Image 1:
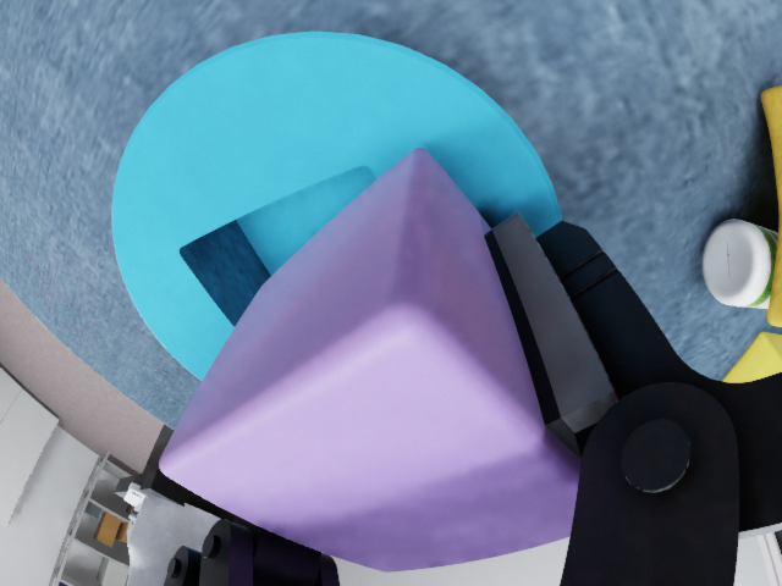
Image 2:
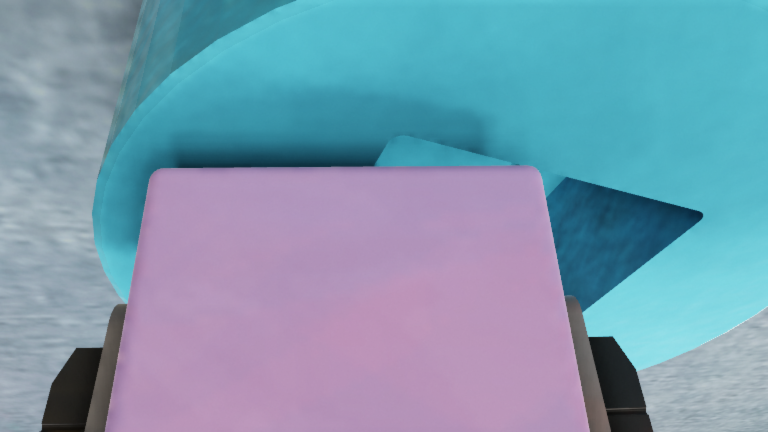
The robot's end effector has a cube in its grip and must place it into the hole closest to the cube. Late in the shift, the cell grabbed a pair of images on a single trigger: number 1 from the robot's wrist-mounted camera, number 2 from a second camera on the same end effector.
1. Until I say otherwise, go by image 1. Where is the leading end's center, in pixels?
[410, 301]
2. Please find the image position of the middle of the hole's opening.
[314, 305]
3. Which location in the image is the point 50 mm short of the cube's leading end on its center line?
[391, 520]
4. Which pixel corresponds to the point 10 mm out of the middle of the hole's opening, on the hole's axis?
[305, 332]
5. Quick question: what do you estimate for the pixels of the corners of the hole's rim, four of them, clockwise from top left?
[176, 249], [368, 162], [449, 354], [286, 388]
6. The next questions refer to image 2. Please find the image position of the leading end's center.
[349, 260]
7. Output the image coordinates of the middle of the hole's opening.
[472, 274]
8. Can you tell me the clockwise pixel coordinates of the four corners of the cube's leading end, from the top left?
[148, 162], [541, 159], [481, 324], [217, 329]
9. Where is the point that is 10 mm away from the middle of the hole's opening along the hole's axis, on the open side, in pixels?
[479, 324]
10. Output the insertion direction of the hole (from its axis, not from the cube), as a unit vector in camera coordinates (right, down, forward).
[-0.04, -0.80, 0.59]
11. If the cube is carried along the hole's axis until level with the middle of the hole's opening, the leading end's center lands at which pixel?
[349, 237]
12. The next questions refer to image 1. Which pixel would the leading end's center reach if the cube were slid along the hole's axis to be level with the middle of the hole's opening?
[410, 290]
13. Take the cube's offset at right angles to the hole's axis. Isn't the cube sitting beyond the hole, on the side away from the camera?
No
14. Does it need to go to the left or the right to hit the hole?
left
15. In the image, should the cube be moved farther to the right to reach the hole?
No
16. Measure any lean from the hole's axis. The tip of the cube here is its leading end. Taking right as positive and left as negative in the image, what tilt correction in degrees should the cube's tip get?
-3°
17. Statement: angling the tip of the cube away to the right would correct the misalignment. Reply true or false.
false
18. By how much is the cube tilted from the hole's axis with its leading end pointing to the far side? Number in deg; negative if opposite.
+3
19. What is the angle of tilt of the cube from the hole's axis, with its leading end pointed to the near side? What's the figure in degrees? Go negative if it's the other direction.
-3
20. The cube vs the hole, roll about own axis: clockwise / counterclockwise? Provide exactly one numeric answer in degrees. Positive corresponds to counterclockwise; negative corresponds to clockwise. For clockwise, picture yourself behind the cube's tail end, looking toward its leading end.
+21
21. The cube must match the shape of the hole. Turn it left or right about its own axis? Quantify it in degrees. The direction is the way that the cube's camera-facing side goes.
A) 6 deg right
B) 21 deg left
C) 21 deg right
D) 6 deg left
C
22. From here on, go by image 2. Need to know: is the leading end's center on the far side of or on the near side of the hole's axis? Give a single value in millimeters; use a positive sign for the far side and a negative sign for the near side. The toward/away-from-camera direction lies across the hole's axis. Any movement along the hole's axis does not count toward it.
-14.4
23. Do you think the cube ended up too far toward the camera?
Yes
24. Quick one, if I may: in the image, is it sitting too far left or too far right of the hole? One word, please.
left
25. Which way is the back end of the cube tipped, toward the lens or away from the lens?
Away from the lens
